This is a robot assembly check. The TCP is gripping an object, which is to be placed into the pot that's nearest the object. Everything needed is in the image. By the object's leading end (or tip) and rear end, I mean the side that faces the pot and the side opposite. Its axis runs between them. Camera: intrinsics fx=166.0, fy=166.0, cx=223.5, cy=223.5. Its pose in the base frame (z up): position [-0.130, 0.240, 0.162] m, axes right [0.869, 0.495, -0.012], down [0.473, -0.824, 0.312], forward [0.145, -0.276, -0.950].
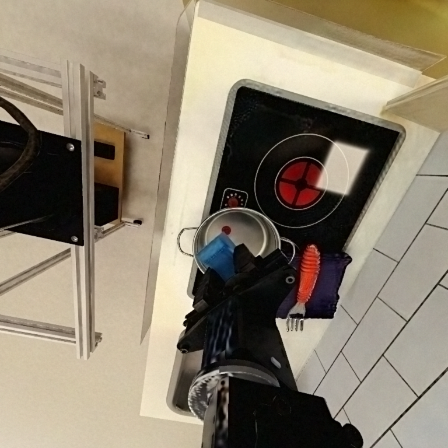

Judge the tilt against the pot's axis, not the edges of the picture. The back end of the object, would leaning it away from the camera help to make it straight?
Yes
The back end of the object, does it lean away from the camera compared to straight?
No
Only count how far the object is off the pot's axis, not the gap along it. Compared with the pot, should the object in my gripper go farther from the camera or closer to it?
It should go closer to the camera.
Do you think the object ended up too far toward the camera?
No
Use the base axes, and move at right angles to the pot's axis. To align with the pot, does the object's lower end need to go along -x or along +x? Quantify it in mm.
1.6 mm +x
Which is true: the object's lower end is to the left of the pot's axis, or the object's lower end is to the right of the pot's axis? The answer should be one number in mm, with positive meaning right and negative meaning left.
-6.2
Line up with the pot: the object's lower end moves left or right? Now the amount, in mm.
6.2 mm right
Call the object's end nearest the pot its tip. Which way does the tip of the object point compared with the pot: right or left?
Right
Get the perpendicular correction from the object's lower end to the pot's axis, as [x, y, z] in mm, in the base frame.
[1.6, 8.4, 0.0]
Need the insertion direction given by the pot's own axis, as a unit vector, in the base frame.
[0.00, 0.00, -1.00]
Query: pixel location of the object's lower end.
[232, 261]
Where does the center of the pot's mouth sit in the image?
[236, 250]
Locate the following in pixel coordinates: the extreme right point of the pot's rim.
[279, 246]
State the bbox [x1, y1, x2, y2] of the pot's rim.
[194, 209, 278, 285]
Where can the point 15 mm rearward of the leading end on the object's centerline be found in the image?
[230, 266]
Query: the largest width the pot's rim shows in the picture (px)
84
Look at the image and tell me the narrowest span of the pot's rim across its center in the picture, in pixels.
76
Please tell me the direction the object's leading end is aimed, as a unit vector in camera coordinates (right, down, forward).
[0.16, -0.14, 0.98]
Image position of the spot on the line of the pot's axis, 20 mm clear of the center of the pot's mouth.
[237, 259]
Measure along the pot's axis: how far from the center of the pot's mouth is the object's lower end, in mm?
12.4 mm
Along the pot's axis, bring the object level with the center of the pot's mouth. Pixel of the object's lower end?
[231, 255]
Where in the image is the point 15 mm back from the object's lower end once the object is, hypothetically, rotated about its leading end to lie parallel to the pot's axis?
[232, 269]
